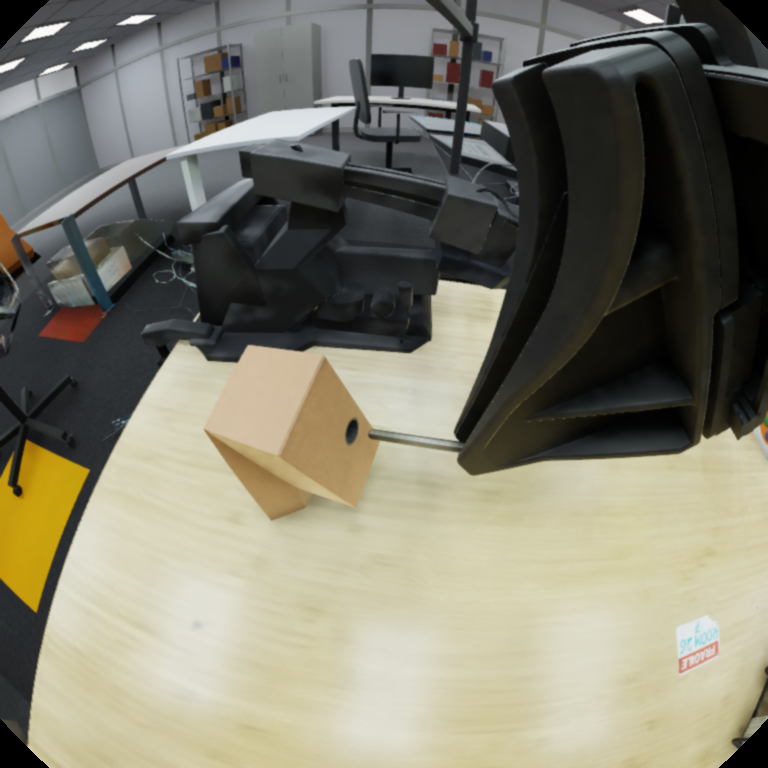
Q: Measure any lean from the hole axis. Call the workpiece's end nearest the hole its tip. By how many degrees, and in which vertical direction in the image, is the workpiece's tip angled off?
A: 3° down

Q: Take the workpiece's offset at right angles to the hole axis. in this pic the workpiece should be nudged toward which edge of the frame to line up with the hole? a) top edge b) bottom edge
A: b

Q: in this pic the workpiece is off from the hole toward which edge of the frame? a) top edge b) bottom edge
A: a

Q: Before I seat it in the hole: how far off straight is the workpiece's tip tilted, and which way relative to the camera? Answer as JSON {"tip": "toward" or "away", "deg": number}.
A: {"tip": "away", "deg": 3}

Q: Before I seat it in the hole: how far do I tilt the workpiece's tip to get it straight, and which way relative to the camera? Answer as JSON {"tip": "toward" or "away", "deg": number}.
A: {"tip": "toward", "deg": 3}
